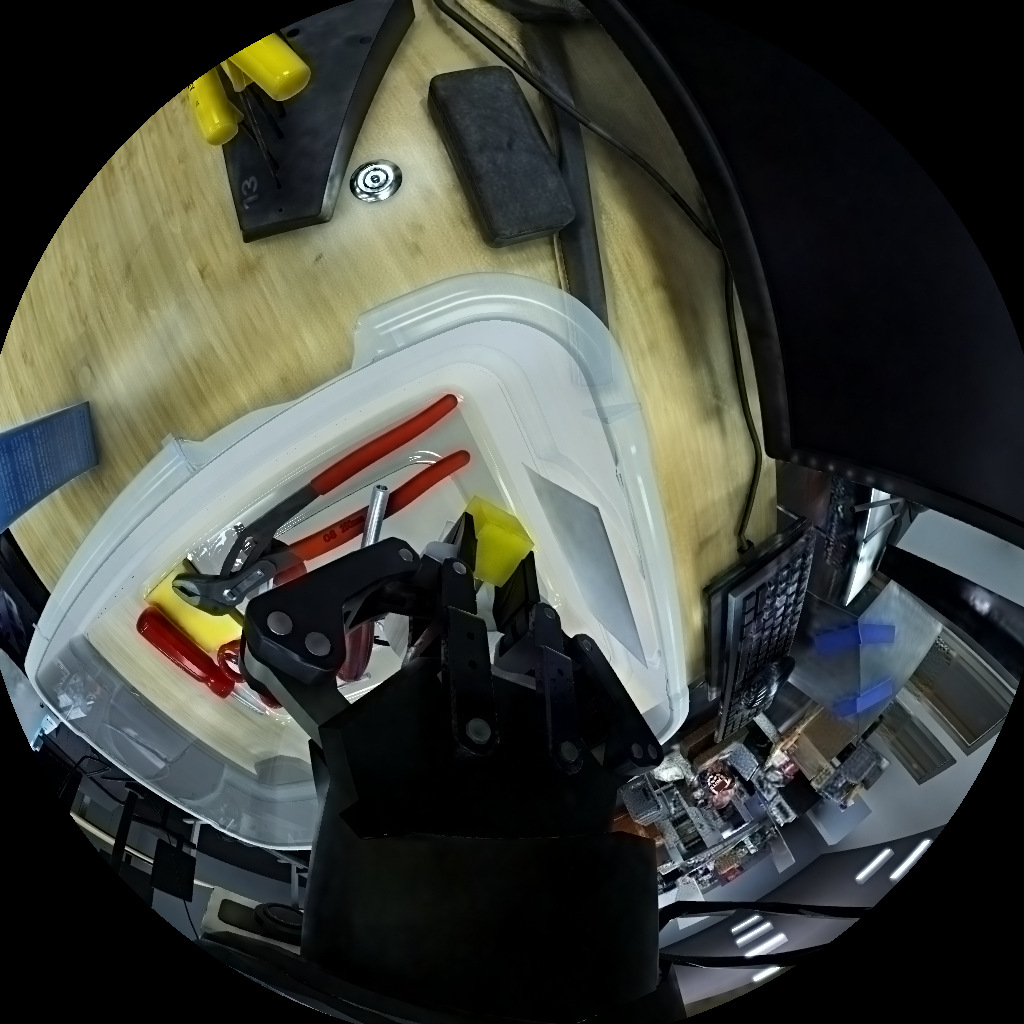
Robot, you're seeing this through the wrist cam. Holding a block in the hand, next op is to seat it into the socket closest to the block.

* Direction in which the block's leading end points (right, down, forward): [-0.57, 0.79, 0.22]

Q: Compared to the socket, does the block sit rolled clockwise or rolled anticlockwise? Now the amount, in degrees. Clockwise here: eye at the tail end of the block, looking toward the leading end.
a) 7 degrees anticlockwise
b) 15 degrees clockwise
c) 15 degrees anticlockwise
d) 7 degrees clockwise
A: a

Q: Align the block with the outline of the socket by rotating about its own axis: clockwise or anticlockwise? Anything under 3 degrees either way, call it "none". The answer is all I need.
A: Clockwise
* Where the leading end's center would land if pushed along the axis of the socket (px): (456, 592)

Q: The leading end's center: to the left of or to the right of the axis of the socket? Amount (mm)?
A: Left, 2.0 mm

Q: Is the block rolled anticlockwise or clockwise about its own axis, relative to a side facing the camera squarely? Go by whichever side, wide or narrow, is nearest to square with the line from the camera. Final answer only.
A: Anticlockwise
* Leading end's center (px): (472, 562)

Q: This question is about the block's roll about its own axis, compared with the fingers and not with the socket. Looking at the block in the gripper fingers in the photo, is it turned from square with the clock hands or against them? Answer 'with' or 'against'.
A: against

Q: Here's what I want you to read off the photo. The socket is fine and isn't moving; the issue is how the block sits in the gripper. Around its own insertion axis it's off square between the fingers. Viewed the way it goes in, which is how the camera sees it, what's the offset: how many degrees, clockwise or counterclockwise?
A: 11 degrees counterclockwise
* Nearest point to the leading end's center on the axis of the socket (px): (480, 558)
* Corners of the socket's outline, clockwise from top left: (438, 565), (484, 581), (491, 612), (440, 596)

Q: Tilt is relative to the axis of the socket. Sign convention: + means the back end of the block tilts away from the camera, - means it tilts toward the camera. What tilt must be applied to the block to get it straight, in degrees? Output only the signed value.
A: -3

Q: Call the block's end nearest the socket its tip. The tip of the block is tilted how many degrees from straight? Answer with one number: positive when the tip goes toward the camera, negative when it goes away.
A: +3°

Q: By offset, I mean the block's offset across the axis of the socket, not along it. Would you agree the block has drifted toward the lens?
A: Yes

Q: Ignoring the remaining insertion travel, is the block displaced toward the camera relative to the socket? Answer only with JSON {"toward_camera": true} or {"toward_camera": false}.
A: {"toward_camera": true}
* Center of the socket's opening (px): (463, 588)

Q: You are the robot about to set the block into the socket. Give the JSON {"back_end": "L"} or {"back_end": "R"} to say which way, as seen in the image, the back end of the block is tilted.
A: {"back_end": "R"}
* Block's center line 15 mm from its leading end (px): (491, 537)
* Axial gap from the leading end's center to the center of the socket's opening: 18.1 mm
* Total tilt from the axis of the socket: 7 degrees
